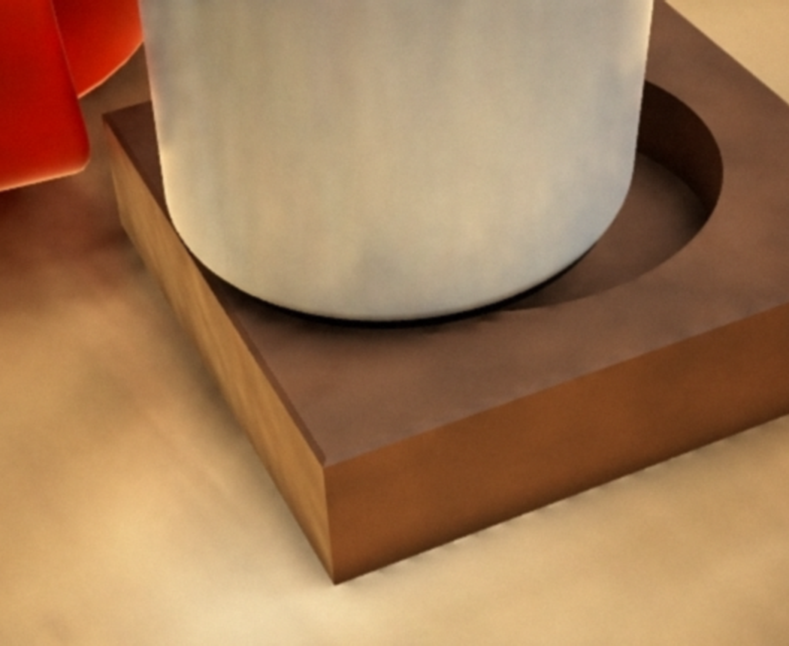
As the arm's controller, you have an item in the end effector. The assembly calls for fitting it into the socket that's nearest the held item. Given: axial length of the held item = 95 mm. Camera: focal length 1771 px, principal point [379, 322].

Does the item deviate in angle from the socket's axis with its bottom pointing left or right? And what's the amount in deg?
1 degree left
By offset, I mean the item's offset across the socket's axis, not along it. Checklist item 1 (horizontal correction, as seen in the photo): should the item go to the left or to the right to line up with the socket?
Right
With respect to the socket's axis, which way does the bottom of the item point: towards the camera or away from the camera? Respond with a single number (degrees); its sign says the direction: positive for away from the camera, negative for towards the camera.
4
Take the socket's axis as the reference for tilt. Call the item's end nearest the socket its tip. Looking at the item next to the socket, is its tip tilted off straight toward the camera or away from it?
Its tip is tilted off away from the camera.
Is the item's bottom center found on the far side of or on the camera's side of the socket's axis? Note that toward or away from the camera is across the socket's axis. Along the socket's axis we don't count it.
camera's side
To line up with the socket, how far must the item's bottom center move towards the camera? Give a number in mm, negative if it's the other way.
-6
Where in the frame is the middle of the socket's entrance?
[492, 171]
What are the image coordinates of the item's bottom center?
[399, 182]
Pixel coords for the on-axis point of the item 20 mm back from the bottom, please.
[396, 72]
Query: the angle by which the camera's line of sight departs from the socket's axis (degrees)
55
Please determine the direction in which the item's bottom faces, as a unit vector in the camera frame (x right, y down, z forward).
[0.03, 0.72, 0.69]
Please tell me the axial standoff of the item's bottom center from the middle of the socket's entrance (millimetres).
3
